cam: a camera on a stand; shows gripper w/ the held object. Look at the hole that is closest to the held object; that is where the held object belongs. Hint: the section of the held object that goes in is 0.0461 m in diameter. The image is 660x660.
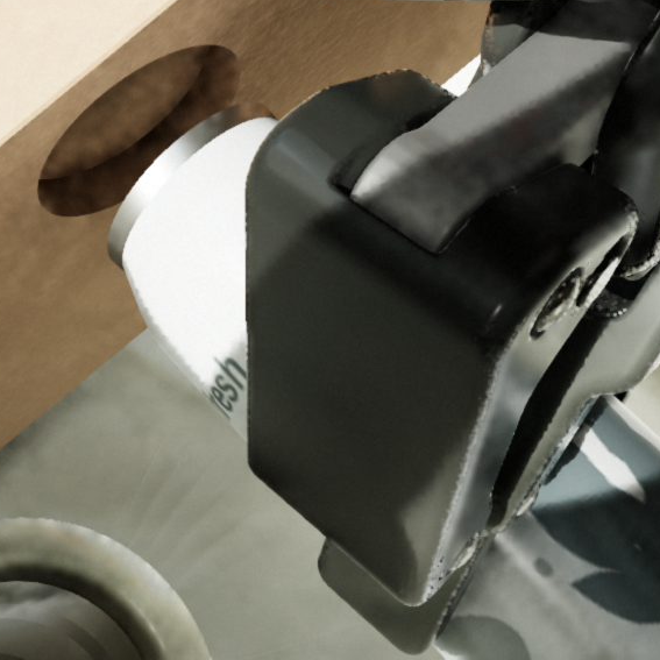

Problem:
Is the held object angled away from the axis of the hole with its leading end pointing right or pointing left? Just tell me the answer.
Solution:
left

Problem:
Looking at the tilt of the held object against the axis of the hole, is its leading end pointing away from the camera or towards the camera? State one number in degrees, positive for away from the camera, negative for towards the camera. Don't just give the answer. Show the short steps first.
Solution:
If it were straight, the held object would be seen about 69° from end-on
It's seen about 68° from end-on
Its tail end leans 69 - 68 = 1° towards the camera, so its leading end points away from the camera
Answer: 1

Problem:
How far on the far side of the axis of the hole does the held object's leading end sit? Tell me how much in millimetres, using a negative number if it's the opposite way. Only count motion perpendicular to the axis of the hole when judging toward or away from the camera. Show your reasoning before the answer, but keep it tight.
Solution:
Leading end at x=192, y=186, hole at x=143, y=134
Gap along the axis ≈ 13.8 mm
Pushed straight in, it lands at x=151, y=135
Its miss has a component of 6.3 px away from the camera
Scale that way ≈ 2.1 px/mm
Offset = 6.3 / 2.1 = 3.0 mm
Answer: 3.0

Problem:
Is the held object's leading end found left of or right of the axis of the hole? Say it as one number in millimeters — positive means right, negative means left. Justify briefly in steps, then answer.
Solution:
Leading end at x=192, y=186, hole at x=143, y=134
Gap along the axis ≈ 13.8 mm
Pushed straight in, it lands at x=151, y=135
Its miss has a component of 6.1 px right
Scale that way ≈ 5.08 px/mm
Offset = 6.1 / 5.08 = 1.2 mm
Answer: 1.2

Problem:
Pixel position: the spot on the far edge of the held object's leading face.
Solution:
x=215, y=215

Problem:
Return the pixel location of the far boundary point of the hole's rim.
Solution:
x=172, y=170

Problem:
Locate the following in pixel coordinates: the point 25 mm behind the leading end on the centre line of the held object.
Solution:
x=280, y=274

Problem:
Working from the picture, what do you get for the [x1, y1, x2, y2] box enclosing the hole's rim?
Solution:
[38, 44, 240, 216]

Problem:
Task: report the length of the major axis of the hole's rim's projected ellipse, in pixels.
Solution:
244

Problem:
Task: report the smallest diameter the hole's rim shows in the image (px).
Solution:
103

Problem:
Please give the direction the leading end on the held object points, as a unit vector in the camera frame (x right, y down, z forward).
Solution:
[-0.68, -0.67, 0.31]

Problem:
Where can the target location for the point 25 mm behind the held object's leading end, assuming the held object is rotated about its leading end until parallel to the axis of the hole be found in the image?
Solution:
x=271, y=284

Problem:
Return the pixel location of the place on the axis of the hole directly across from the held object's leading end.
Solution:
x=184, y=186

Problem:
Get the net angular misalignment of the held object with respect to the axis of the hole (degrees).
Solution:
6
